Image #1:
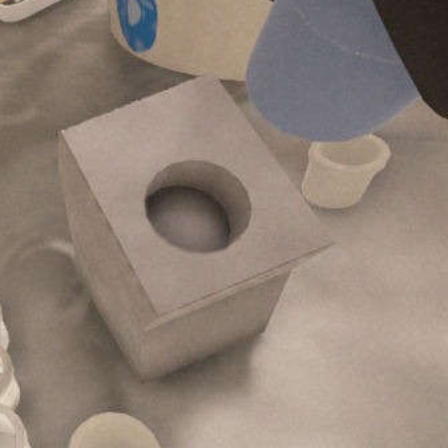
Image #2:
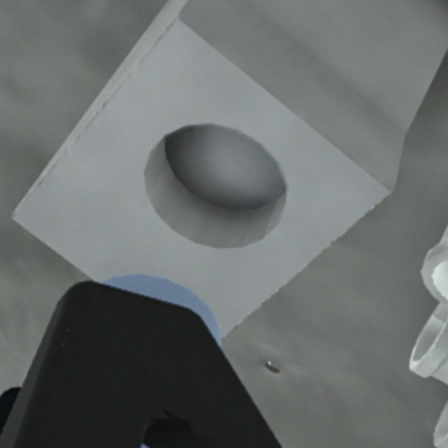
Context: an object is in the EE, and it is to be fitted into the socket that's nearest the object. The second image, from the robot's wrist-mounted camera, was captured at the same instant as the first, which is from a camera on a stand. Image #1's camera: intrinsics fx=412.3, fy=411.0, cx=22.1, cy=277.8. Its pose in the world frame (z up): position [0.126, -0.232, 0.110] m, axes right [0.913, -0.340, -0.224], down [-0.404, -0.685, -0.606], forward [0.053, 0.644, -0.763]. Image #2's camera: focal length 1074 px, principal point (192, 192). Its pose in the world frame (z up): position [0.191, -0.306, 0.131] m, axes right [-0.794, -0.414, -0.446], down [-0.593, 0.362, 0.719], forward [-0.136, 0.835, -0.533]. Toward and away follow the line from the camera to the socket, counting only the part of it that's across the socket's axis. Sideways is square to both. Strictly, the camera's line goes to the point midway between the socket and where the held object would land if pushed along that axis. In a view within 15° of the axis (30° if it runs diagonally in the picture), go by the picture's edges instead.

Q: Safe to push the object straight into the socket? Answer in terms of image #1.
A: No. Tilt the object's back end 6° farther from the camera, pivoting on its leading end. Move the object 0.0036 m left. Then push it straight in.
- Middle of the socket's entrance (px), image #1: (197, 204)
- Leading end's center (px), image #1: (322, 79)
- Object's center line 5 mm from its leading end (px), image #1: (348, 46)
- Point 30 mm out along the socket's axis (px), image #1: (272, 95)
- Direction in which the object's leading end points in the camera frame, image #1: [0.16, 0.23, 0.96]
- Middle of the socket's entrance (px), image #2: (214, 188)
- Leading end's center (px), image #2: (148, 329)
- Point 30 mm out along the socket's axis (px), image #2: (153, 322)
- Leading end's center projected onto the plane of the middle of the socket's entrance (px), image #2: (221, 168)
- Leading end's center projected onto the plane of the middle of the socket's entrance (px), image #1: (211, 216)
